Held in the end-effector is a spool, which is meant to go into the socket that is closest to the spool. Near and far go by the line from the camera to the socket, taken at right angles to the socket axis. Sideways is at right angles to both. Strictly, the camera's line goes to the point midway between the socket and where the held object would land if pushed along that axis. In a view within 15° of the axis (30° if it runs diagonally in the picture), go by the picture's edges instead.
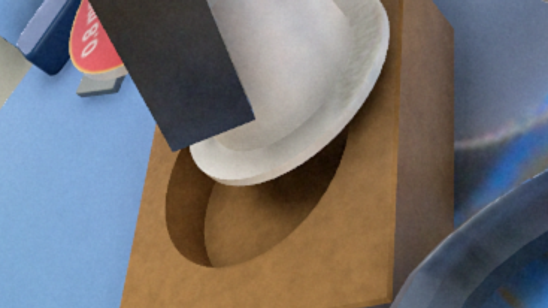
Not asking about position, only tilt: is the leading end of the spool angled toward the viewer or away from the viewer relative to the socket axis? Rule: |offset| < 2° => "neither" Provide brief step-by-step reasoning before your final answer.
If it were straight, the spool would be seen about 54° from end-on
It's seen about 57° from end-on
Its tail end leans 57 - 54 = 3° away from the viewer, so its leading end points toward the viewer
=> toward
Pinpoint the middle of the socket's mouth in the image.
(248, 160)
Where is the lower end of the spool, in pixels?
(283, 84)
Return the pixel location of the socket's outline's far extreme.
(202, 115)
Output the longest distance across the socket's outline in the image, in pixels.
238 px
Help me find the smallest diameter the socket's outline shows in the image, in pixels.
144 px
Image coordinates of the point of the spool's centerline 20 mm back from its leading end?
(223, 23)
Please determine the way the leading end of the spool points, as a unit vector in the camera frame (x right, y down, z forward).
[0.66, 0.45, 0.60]
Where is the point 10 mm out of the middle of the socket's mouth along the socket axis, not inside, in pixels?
(218, 137)
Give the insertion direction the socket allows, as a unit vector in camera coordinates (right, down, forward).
[0.67, 0.39, 0.63]
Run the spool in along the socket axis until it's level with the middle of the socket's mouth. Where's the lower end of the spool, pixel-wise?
(293, 93)
